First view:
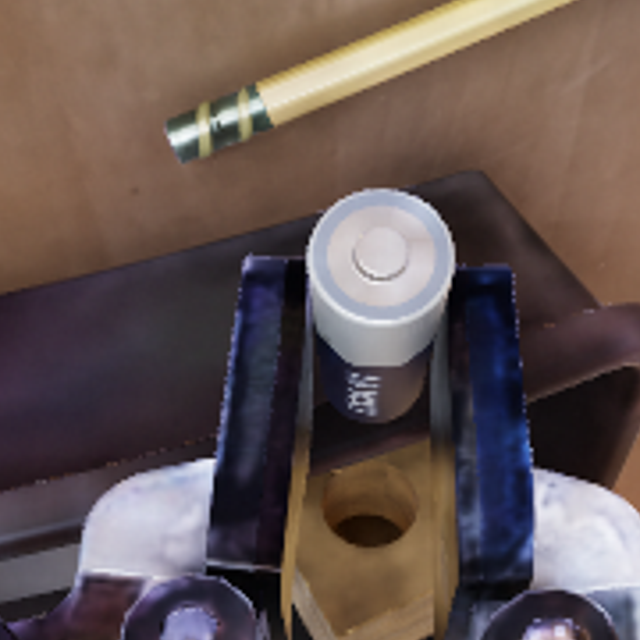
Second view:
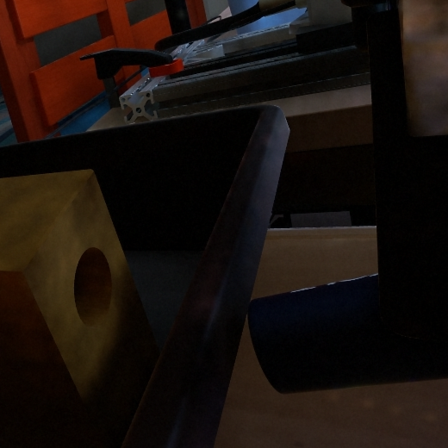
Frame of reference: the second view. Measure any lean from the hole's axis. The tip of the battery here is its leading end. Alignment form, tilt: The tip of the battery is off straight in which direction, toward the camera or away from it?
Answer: The tip is off straight by 4° away from the camera.
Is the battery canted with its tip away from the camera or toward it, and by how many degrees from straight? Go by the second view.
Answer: Tip away from the camera, 4°
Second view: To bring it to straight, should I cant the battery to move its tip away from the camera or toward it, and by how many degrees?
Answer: Tip toward the camera, 4°
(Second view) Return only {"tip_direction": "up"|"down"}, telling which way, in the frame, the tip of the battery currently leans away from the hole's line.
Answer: {"tip_direction": "down"}
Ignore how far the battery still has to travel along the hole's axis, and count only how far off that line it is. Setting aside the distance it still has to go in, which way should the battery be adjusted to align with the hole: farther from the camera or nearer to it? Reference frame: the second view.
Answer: Nearer
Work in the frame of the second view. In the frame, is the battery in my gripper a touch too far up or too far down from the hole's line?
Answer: down
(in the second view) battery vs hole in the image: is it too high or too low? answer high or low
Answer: low
